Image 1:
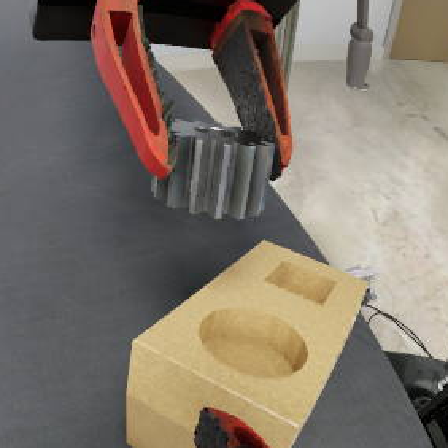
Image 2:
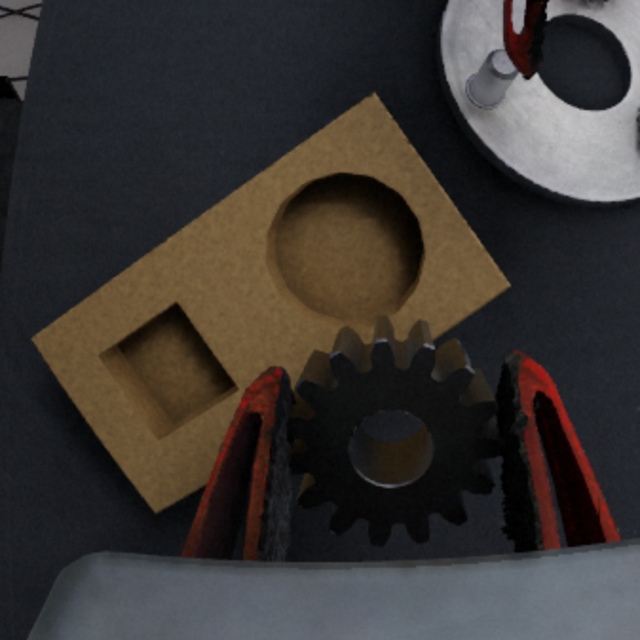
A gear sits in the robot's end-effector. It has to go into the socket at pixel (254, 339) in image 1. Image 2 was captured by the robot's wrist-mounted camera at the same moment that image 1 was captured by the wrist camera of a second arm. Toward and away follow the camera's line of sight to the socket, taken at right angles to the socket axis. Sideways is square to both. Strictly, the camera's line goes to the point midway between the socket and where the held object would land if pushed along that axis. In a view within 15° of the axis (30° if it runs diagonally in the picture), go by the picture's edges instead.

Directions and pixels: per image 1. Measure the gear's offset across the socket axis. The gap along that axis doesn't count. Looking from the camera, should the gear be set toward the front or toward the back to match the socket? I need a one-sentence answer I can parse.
It should be set toward the front.

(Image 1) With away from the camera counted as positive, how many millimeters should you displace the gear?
-17.0 mm

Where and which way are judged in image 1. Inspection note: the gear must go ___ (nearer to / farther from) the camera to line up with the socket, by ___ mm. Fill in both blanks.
Nearer to, 17.0 mm

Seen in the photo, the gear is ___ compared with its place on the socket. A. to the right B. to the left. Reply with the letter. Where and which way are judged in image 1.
B

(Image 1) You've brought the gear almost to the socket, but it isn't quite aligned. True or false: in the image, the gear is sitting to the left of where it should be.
True

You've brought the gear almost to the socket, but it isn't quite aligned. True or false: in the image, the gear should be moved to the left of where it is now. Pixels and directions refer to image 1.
False
